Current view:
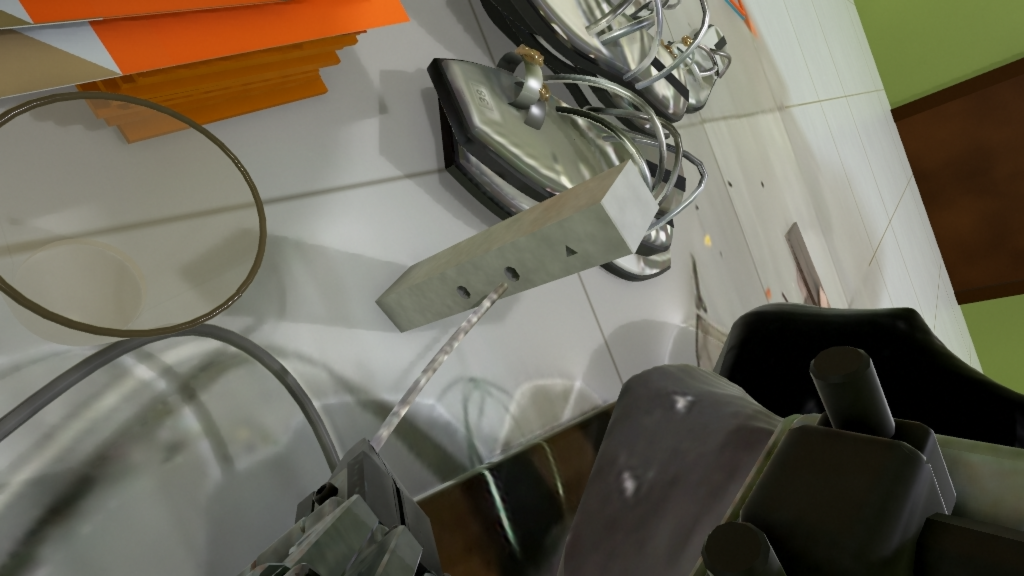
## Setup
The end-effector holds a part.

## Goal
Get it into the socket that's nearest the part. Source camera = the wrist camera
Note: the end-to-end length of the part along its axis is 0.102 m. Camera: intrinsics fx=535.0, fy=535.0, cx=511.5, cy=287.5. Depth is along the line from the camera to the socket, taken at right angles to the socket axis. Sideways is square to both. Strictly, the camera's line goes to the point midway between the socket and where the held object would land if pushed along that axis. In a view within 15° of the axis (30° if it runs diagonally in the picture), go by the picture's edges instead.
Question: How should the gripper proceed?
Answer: Shift the part 3 mm farther from the camera. Then push it straight in.
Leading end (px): (504, 285)
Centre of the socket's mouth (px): (511, 274)
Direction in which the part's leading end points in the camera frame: [0.45, -0.60, 0.66]
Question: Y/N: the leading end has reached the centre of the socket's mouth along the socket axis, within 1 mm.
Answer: No
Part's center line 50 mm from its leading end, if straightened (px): (438, 369)
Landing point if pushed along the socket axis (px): (515, 271)
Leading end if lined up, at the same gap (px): (500, 287)
